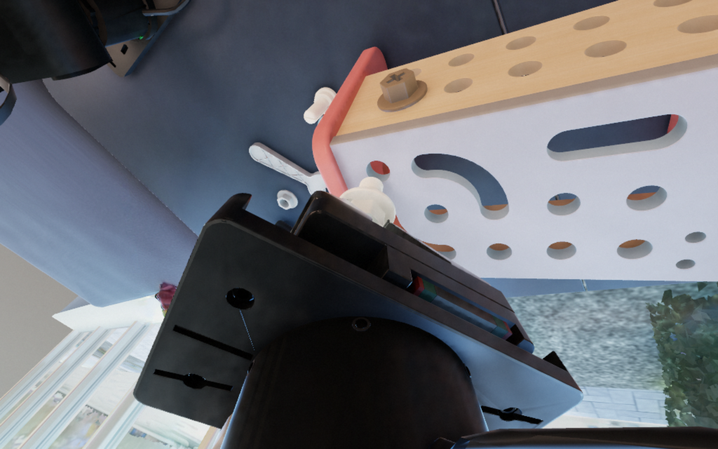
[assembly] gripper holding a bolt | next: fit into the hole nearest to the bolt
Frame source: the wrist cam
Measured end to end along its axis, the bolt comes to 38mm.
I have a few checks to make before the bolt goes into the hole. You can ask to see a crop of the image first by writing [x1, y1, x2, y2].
[310, 140, 410, 240]
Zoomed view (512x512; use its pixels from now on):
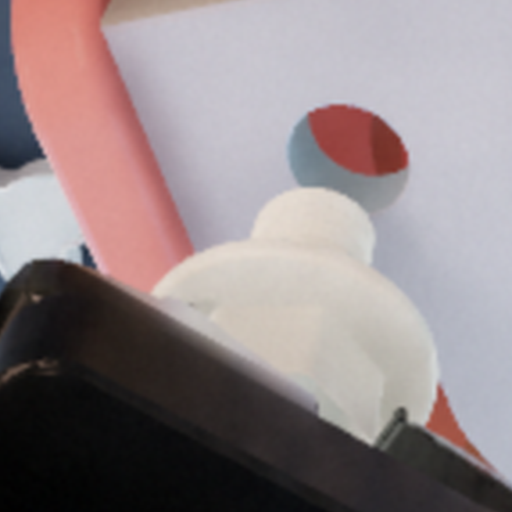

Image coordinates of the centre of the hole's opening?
(347, 161)

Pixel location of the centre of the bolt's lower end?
(319, 226)

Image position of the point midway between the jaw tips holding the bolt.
(265, 411)

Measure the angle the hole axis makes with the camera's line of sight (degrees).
36

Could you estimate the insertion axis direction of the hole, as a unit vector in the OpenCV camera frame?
[0.30, -0.65, 0.69]

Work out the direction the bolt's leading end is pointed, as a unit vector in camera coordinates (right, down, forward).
[0.16, -0.67, 0.72]

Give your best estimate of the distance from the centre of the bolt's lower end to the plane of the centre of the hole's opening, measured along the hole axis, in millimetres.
10.3

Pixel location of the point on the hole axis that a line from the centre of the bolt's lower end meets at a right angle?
(325, 208)

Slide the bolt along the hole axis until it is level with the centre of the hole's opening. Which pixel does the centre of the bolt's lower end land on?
(342, 179)

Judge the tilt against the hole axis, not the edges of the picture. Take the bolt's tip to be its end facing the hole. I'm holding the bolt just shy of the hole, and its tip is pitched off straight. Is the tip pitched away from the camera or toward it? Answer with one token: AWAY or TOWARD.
AWAY

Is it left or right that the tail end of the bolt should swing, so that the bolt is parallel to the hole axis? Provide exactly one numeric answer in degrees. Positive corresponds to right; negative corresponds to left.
-8

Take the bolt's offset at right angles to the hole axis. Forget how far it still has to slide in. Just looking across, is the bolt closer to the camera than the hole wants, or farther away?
farther away

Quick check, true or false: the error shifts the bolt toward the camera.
False
